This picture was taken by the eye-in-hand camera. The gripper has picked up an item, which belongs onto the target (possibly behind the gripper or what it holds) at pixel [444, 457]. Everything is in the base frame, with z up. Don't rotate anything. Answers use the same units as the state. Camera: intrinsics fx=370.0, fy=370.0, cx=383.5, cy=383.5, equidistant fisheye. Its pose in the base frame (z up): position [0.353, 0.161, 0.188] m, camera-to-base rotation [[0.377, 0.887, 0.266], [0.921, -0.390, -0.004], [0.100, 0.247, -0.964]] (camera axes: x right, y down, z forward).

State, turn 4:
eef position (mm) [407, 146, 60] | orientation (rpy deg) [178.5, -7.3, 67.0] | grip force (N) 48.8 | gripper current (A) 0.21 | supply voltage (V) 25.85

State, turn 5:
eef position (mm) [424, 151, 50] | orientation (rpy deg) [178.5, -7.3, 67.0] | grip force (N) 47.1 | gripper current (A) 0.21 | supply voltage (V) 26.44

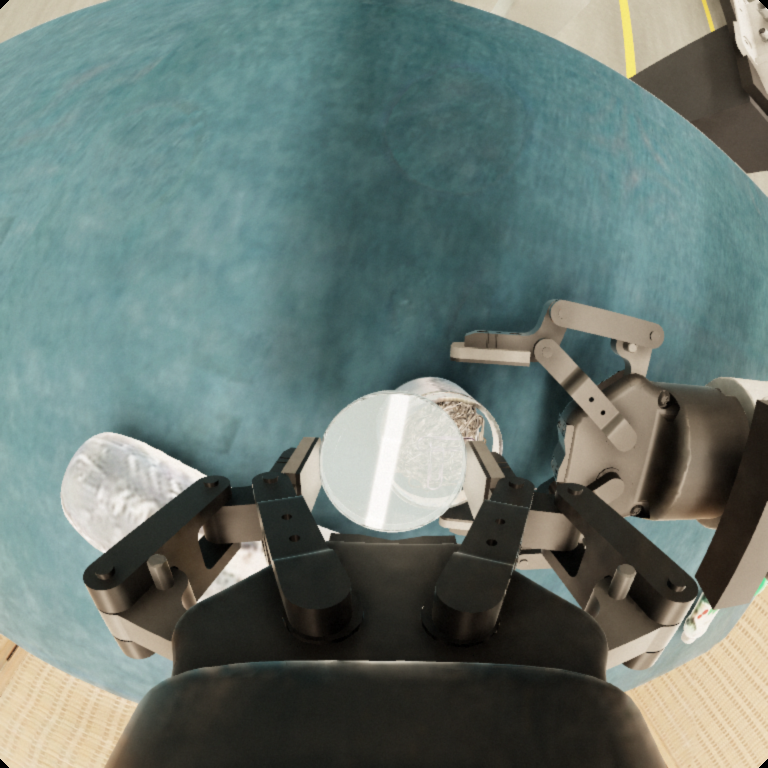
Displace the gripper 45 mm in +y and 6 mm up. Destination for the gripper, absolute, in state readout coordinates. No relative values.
[424, 196, 56]
